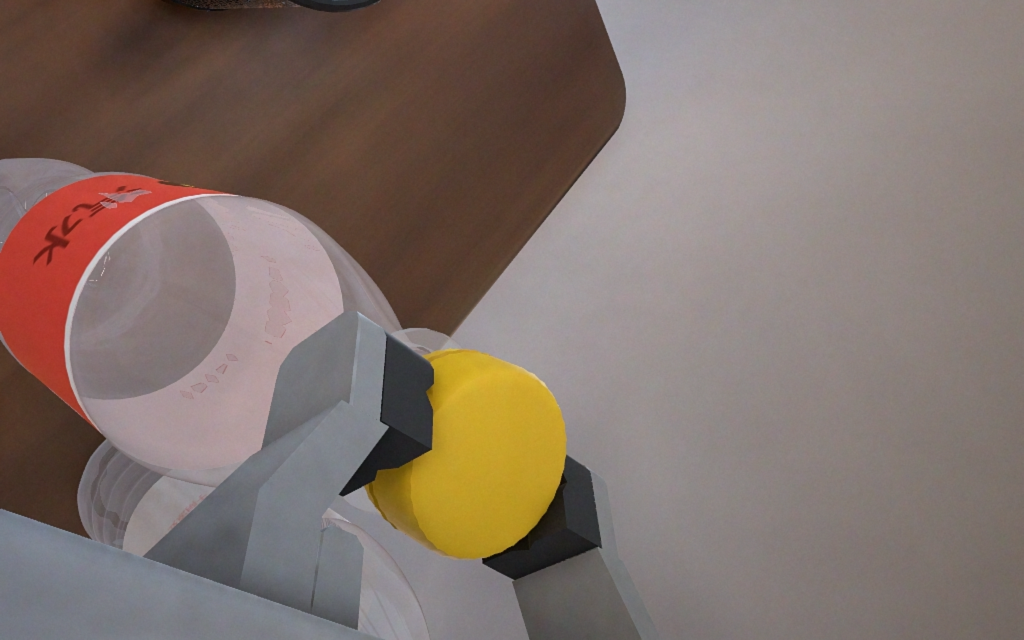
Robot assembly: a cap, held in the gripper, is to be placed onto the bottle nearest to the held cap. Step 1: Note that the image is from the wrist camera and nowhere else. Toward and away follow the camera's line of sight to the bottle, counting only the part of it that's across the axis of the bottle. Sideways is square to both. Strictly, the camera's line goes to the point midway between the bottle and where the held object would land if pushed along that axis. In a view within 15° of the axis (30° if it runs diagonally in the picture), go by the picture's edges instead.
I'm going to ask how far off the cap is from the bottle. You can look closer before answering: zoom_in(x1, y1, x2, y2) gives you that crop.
zoom_in(210, 260, 560, 610)
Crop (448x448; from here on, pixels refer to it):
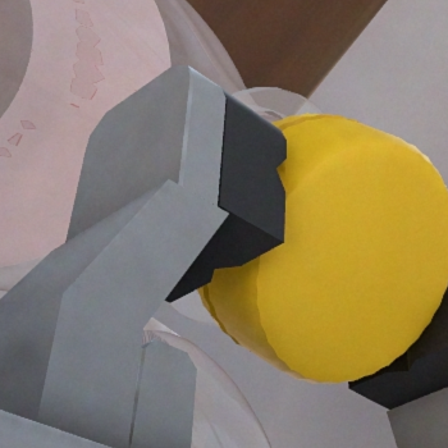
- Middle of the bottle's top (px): (257, 210)
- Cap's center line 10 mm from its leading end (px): (344, 253)
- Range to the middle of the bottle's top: 13.2 cm
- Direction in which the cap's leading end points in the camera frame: [-0.61, -0.15, 0.78]
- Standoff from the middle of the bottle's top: 8.8 mm
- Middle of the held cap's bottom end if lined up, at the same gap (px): (300, 230)
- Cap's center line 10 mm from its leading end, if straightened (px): (353, 256)
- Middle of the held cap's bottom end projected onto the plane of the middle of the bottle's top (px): (257, 210)
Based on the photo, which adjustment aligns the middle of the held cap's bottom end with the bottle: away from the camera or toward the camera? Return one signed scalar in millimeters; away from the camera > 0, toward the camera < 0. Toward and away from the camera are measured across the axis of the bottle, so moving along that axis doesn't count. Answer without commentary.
0.0
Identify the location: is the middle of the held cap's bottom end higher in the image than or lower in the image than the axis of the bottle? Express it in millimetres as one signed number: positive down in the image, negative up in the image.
0.0
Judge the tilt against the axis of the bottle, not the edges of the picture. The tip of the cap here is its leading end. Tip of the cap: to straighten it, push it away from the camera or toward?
Toward
